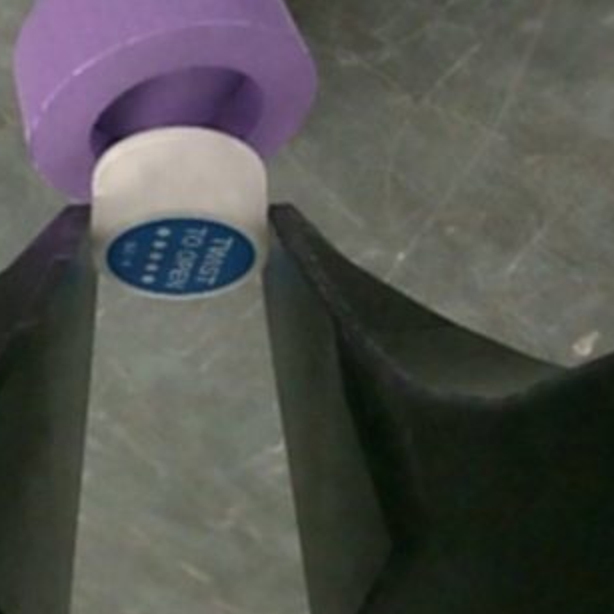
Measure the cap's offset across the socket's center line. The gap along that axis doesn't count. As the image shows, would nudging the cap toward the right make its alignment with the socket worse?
No
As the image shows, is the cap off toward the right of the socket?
No
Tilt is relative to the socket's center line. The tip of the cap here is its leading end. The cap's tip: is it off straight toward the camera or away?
Away, by 7°.
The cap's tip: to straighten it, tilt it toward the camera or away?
Toward, by 7°.
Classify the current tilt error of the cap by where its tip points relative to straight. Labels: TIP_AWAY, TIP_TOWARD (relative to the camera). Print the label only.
TIP_AWAY
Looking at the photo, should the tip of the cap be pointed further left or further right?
It should be pointed further left.
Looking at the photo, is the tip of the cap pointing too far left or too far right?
It's pointing too far right.
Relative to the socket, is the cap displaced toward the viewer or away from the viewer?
Away from the viewer
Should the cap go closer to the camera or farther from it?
Closer
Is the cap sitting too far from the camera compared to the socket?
Yes
